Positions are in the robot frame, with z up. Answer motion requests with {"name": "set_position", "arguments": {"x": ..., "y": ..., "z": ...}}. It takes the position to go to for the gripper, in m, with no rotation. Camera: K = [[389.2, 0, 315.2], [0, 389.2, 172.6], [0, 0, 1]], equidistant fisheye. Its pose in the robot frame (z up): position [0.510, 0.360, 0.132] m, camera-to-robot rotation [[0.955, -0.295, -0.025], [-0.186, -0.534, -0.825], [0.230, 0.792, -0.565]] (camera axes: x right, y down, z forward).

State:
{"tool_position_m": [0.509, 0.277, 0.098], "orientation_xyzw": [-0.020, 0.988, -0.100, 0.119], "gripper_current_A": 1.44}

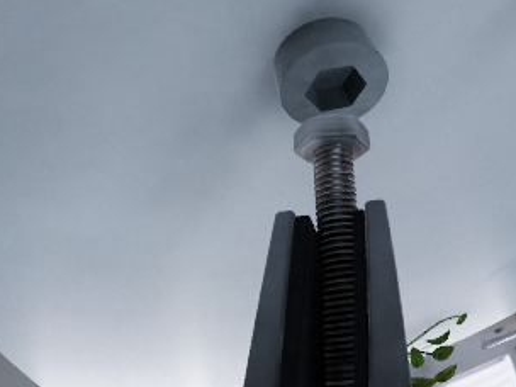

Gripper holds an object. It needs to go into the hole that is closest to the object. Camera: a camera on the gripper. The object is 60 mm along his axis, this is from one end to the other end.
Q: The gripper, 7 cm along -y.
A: {"name": "set_position", "arguments": {"x": 0.509, "y": 0.207, "z": 0.098}}
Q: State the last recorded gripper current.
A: 1.44 A
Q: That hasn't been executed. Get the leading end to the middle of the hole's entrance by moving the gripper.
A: {"name": "set_position", "arguments": {"x": 0.515, "y": 0.268, "z": 0.076}}
